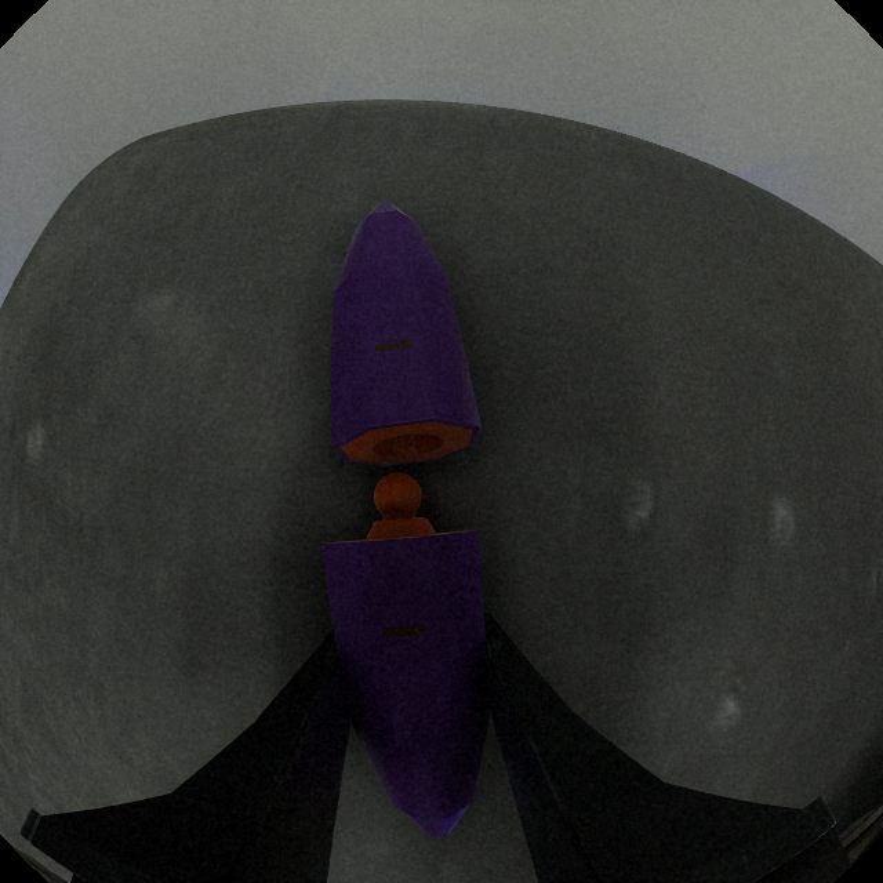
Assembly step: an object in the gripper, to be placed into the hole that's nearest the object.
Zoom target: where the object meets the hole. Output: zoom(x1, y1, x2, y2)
zoom(240, 370, 520, 650)
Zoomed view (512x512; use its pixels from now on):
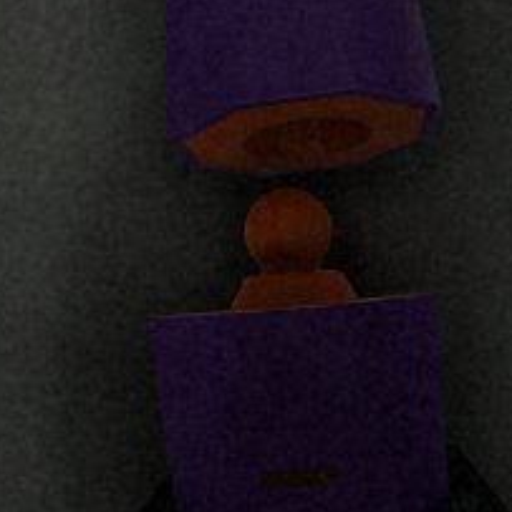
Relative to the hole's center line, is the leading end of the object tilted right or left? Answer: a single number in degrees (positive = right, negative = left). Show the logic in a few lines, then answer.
Leading end at [284, 188]
30 mm back along its center line: [307, 423]
If it were straight, that would be at [313, 425]
The difference has a component of 6.9 px left
At about 8.08 px/mm, that's 6.9 / 8.08 = 0.9 mm
Its back end leans asin(0.9 / 30) = 2° that way, so its leading end points right
Answer: 2
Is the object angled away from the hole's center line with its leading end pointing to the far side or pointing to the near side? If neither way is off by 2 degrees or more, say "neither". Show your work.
If it were straight, the object would be seen about 78° from end-on
It's seen about 82° from end-on
Its back end leans 82 - 78 = 4° to the far side, so its leading end points to the near side
Answer: near side
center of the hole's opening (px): [307, 139]
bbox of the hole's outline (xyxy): [243, 118, 369, 156]
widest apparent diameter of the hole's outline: 127 px
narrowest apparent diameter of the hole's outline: 35 px
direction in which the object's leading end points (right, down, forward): [-0.10, -0.97, 0.21]
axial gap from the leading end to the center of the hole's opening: 6.2 mm
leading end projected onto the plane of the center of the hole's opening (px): [279, 141]
